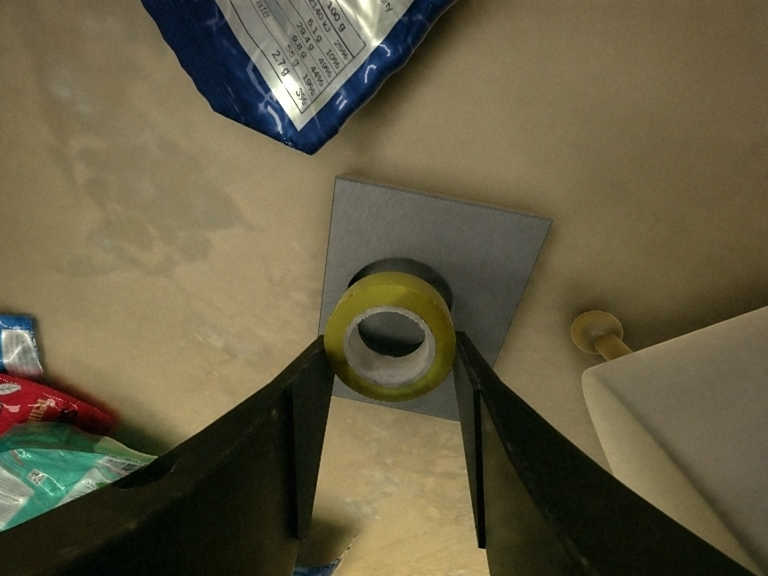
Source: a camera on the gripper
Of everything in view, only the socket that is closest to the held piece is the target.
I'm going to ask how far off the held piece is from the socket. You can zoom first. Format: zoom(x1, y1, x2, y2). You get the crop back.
zoom(300, 170, 530, 400)
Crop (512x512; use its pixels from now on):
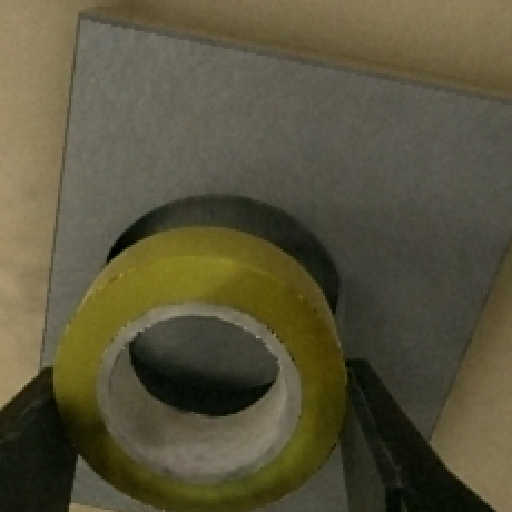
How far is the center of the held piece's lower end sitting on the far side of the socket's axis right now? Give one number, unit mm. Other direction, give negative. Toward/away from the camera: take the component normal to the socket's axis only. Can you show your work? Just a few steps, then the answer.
Leading end at (205, 350), socket at (217, 312)
Gap along the axis ≈ 19.4 mm
Pushed straight in, it lands at (211, 303)
Its miss has a component of 8.7 px closer to the camera
Scale that way ≈ 4.17 px/mm
Offset = 8.7 / 4.17 = 2.1 mm
Final answer: -2.1
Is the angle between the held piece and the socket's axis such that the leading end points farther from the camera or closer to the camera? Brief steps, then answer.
If it were straight, the held piece would be seen about 31° from end-on
It's seen about 27° from end-on
Its back end leans 31 - 27 = 4° closer to the camera, so its leading end points farther from the camera
Final answer: farther
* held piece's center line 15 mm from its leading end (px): (198, 391)
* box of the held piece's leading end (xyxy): [78, 225, 337, 460]
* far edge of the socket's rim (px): (205, 415)
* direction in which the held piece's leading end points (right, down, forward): [0.10, -0.33, 0.94]
